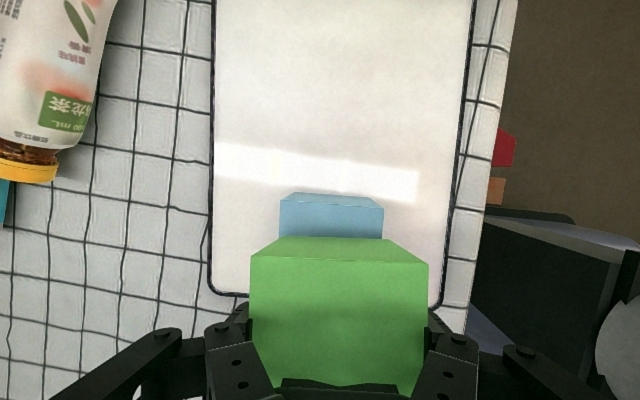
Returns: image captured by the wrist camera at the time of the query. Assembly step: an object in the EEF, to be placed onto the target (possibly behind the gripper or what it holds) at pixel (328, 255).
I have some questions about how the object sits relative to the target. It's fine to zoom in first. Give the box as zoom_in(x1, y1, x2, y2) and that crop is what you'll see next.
zoom_in(170, 90, 480, 400)
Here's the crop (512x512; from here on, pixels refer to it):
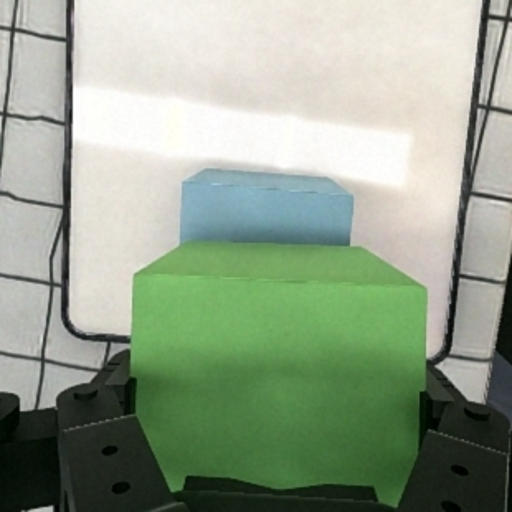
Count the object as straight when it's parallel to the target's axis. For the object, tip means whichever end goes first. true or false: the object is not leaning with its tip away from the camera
false
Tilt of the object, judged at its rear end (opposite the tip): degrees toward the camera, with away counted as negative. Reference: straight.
7°
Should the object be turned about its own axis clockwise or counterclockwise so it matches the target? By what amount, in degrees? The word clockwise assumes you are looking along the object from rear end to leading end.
clockwise, 3 deg
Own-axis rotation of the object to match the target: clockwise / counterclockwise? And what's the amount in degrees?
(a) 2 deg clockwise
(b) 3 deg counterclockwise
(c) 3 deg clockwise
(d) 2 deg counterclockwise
c
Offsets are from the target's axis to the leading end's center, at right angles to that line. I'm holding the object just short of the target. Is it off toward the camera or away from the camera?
It's off away from the camera.
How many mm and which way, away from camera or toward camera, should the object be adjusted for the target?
22.0 mm toward the camera.
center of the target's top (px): (261, 273)
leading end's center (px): (271, 330)
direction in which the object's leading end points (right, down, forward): [0.05, 0.02, 1.00]
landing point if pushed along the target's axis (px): (271, 324)
